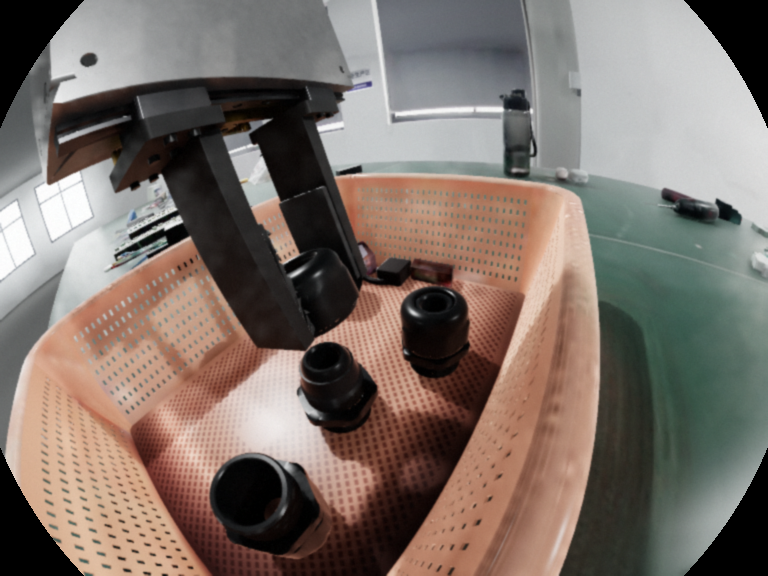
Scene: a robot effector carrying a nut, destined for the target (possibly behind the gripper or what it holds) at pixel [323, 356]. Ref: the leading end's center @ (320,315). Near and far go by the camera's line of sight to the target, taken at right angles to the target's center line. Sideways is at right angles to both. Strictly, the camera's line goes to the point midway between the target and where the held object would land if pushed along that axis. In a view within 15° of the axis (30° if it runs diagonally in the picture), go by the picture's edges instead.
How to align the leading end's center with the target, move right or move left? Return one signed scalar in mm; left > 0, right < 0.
+4.5

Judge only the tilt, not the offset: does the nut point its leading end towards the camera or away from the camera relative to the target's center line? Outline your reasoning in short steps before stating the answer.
If it were straight, the nut would be seen about 56° from end-on
It's seen about 67° from end-on
Its back end leans 67 - 56 = 11° away from the camera, so its leading end points towards the camera
Answer: towards

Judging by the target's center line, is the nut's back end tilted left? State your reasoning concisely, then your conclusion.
Leading end at (320,315)
20 mm back along its center line: (298,277)
If it were straight, that would be at (309,277)
The difference has a component of 9.9 px left
At about 2.35 px/mm, that's 9.9 / 2.35 = 4.2 mm
Its back end leans asin(4.2 / 20) = 12° that way, so its leading end points right
Answer: yes

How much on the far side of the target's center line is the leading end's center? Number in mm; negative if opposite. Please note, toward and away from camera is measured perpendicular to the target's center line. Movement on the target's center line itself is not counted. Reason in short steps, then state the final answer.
Leading end at (320,315), target at (323,356)
Gap along the axis ≈ 18.4 mm
Pushed straight on, it lands at (329,344)
Its miss has a component of 8.9 px away from the camera
Scale that way ≈ 1.38 px/mm
Offset = 8.9 / 1.38 = 6.4 mm
Answer: +6.4

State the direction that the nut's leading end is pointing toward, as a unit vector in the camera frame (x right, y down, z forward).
[0.37, 0.83, 0.41]

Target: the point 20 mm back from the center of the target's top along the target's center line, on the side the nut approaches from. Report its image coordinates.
(311,323)

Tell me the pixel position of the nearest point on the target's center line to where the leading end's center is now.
(312,326)
